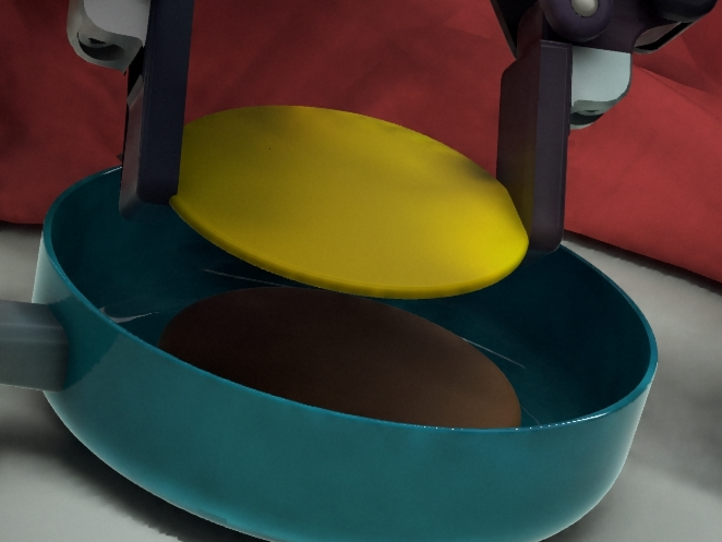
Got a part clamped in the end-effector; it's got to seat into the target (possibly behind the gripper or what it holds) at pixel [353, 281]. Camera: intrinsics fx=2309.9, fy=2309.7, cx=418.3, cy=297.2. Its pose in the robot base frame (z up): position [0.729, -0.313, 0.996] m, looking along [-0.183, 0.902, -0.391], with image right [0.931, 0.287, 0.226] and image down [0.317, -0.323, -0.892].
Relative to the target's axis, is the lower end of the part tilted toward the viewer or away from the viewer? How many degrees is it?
5° away
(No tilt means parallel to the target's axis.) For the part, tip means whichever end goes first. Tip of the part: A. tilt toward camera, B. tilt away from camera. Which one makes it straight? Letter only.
A
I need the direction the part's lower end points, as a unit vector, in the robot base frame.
[-0.03, 0.08, -1.00]
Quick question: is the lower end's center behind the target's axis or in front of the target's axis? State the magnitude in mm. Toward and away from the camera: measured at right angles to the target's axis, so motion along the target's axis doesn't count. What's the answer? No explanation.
7 mm in front
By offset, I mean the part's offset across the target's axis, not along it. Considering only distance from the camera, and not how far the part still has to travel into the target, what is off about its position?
It is too close to the camera
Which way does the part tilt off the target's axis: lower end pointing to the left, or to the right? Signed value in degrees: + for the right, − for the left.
-1
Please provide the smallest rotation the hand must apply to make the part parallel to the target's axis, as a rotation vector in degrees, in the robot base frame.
[-4, -2, 0]
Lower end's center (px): (343, 202)
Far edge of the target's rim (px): (376, 177)
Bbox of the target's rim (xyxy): [51, 157, 649, 433]
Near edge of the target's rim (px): (323, 415)
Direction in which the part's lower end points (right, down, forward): [-0.23, 0.85, 0.47]
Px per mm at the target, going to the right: 5.6
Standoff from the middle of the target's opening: 17 mm
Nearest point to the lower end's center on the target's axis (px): (374, 194)
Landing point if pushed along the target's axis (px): (322, 290)
